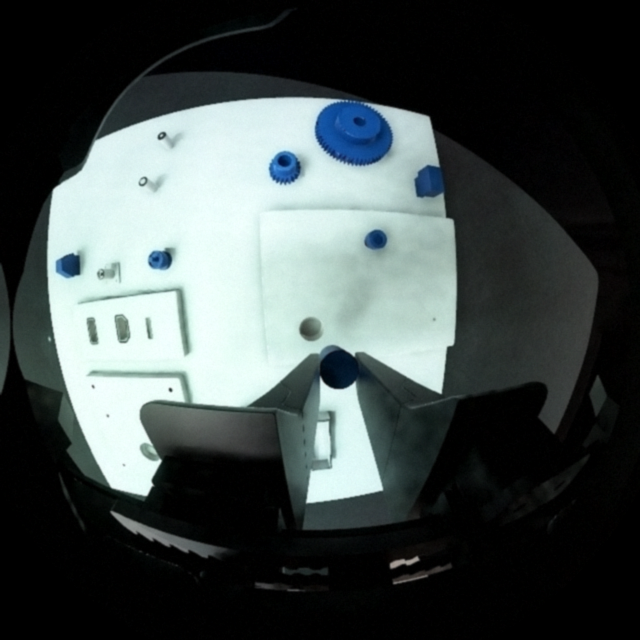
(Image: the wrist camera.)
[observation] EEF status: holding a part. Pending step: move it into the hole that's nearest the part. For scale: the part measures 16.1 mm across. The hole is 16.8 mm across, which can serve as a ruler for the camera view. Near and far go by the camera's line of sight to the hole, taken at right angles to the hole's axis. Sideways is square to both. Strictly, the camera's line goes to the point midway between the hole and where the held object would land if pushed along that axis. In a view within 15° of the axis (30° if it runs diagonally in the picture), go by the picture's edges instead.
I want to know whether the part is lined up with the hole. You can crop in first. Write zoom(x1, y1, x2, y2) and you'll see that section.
zoom(270, 290, 410, 430)
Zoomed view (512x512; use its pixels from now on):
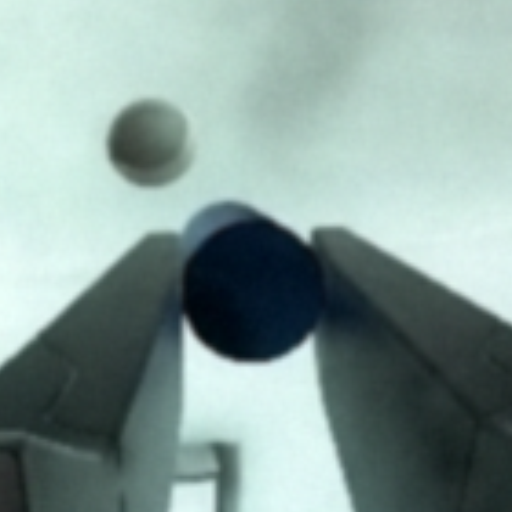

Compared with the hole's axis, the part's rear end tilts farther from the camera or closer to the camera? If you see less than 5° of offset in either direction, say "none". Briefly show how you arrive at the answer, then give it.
Leading end at [227, 250]
30 mm back along its center line: [241, 272]
If it were straight, that would be at [269, 319]
The difference has a component of 52.0 px closer to the camera
At about 6.86 px/mm, that's 52.0 / 6.86 = 7.6 mm
Its rear end leans asin(7.6 / 30) = 15° that way, so its leading end points farther from the camera
So: closer

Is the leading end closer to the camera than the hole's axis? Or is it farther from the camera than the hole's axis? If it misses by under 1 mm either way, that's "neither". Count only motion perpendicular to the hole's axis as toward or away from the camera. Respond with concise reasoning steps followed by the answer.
Leading end at [227, 250], hole at [153, 143]
Gap along the axis ≈ 25.4 mm
Pushed straight in, it lands at [202, 208]
Its miss has a component of 81.7 px farther from the camera
Scale that way ≈ 5.13 px/mm
Offset = 81.7 / 5.13 = 15.9 mm
So: farther

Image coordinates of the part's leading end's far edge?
[251, 292]

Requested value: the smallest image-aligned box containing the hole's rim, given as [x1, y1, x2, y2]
[107, 98, 197, 187]

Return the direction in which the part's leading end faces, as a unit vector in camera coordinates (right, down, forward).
[-0.01, 0.06, 1.00]

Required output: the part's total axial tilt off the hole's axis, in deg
15°
